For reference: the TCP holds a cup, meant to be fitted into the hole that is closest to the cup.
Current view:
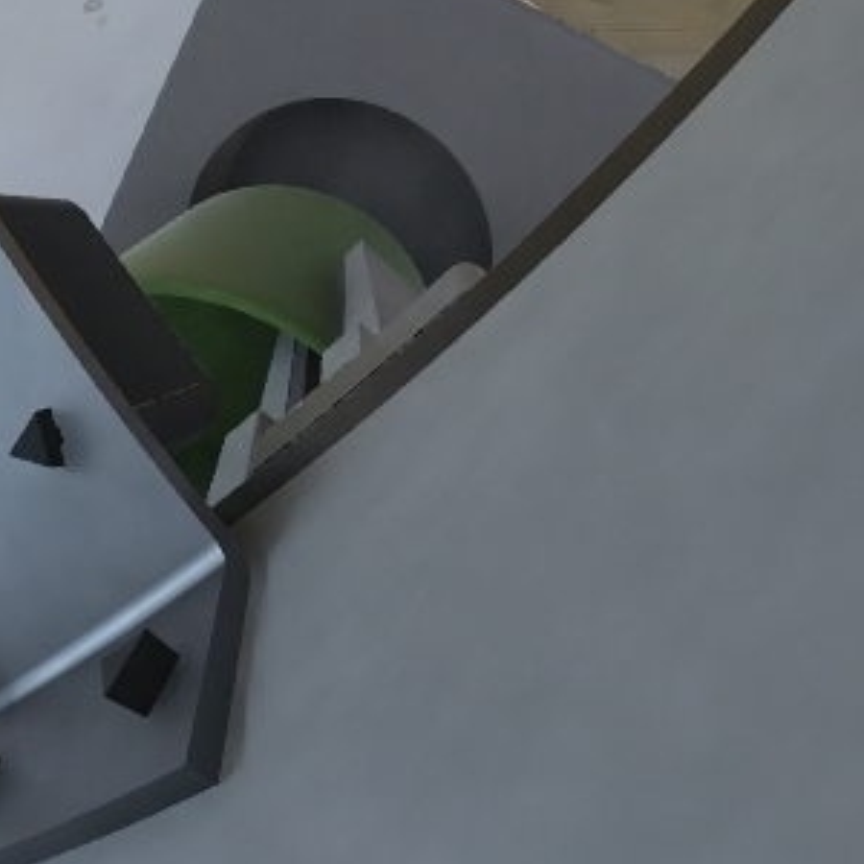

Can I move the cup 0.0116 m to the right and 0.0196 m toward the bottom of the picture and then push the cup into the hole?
Not yet. That move goes the wrong way. Swing the cup's tail end 5.8° to the left and 2.4° toward the bottom of the picture, pivoting on its leading end. Move the cup 0.0116 m to the right and 0.0196 m toward the top of the picture. Then slide it straight in.
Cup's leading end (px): (278, 335)
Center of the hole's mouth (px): (332, 254)
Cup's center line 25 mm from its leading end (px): (258, 371)
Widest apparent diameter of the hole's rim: 313 px
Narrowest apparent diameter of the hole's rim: 292 px
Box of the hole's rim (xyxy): [185, 98, 492, 398]
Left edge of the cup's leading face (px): (131, 322)
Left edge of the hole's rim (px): (184, 242)
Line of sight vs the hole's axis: 20.8°
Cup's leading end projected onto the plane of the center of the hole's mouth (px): (287, 324)
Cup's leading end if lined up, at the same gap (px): (324, 264)
